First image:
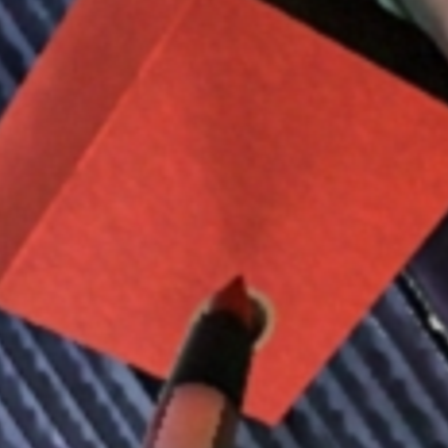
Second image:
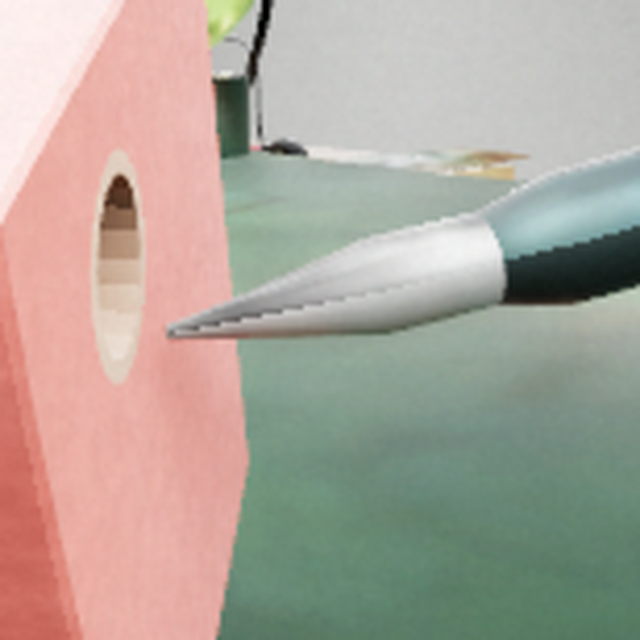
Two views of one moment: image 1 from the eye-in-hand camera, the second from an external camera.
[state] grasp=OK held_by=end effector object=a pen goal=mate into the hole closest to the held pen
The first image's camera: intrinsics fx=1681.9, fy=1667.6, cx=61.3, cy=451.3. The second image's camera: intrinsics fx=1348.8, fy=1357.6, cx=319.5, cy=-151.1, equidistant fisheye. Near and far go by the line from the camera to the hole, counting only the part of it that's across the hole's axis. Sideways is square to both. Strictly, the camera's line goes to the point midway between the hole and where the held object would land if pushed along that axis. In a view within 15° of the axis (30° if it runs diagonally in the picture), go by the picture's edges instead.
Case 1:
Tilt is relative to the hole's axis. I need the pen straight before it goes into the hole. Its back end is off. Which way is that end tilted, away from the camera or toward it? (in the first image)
Toward the camera.

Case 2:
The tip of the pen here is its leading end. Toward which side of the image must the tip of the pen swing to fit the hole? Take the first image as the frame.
Left

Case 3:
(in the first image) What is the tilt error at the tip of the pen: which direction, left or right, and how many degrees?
Right, 13°

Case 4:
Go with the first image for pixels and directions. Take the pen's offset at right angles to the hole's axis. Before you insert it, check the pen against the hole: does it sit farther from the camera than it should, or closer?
Closer

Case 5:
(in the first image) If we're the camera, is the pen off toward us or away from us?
toward us

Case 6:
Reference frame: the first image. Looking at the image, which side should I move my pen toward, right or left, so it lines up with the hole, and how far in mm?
Left, 3.8 mm
